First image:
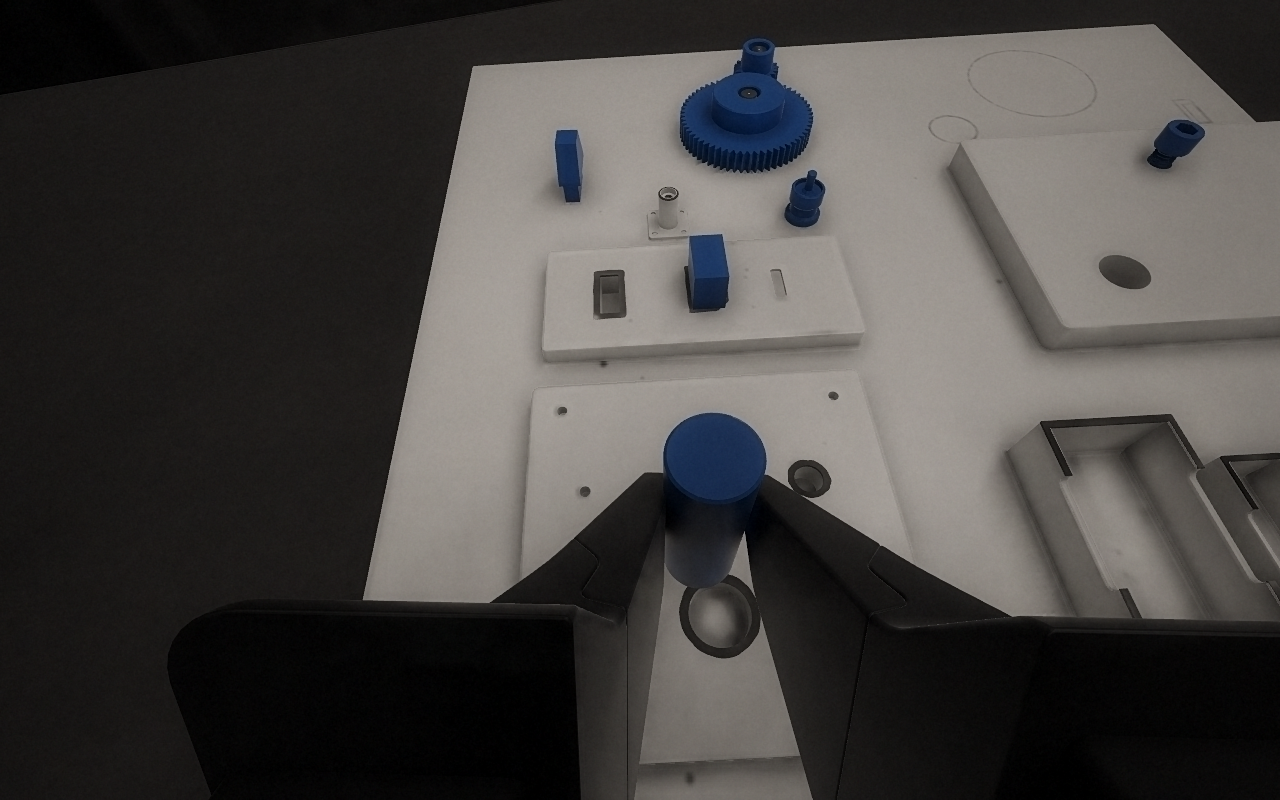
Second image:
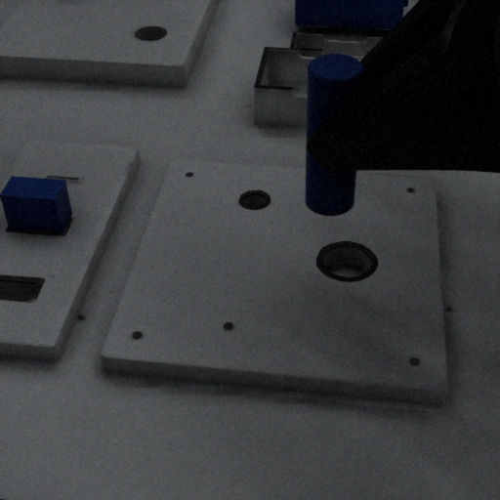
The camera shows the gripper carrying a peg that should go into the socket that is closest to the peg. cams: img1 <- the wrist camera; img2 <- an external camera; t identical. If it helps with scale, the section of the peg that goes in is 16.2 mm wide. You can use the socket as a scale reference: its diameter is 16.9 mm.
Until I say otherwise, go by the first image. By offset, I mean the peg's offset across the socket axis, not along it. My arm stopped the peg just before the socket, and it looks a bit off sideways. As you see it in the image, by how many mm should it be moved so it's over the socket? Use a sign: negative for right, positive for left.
-7.0 mm
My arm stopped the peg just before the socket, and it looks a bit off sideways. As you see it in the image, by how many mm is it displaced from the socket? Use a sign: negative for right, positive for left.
+7.0 mm
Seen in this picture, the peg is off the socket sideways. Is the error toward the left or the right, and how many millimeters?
Toward the left, 7.0 mm
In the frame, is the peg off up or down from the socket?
up
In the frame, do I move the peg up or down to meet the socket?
down
